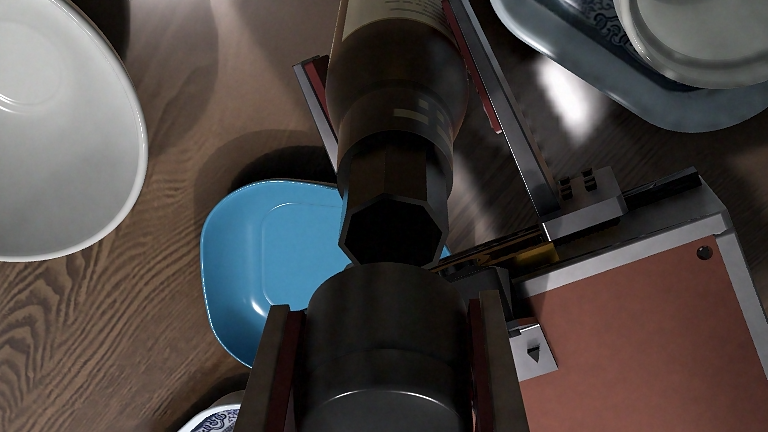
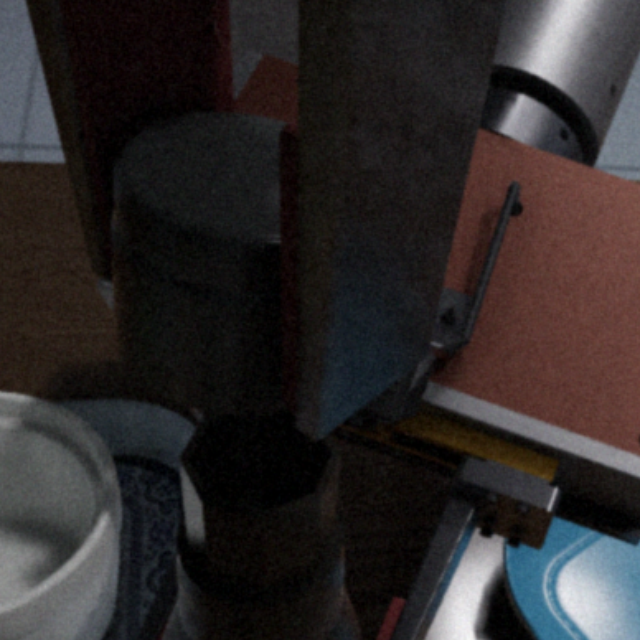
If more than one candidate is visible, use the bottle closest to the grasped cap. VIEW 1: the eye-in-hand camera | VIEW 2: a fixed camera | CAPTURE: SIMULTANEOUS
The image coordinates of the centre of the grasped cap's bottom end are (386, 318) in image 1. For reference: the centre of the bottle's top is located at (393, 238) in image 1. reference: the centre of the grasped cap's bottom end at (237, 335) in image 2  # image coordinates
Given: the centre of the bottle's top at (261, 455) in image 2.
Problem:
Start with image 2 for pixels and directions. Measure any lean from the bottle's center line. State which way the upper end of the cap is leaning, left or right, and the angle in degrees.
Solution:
Right, 5 degrees
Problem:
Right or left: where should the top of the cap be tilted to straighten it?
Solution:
left
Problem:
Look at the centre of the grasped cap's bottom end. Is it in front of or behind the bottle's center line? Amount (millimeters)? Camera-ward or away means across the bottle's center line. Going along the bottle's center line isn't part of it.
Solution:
In front, 3.1 mm
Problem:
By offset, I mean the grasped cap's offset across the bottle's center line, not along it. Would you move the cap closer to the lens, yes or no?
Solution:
No
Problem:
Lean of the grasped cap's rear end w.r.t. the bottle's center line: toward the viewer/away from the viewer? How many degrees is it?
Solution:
Away, 4°
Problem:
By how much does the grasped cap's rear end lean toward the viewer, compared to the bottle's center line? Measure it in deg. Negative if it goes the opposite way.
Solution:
-4
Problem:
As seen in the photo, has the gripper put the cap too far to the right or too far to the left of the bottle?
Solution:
It has put it too far to the left.
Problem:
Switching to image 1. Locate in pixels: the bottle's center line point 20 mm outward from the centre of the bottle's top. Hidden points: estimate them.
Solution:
(391, 296)
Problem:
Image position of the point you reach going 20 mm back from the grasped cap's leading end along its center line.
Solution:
(385, 405)
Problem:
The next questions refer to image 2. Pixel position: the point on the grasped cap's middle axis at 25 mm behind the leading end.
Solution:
(248, 182)
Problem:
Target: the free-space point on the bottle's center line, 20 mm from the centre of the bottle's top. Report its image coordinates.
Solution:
(260, 374)
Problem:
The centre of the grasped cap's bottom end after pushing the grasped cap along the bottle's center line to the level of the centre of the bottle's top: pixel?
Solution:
(242, 471)
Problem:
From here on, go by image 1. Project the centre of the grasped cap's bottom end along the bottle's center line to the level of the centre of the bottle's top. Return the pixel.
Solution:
(389, 223)
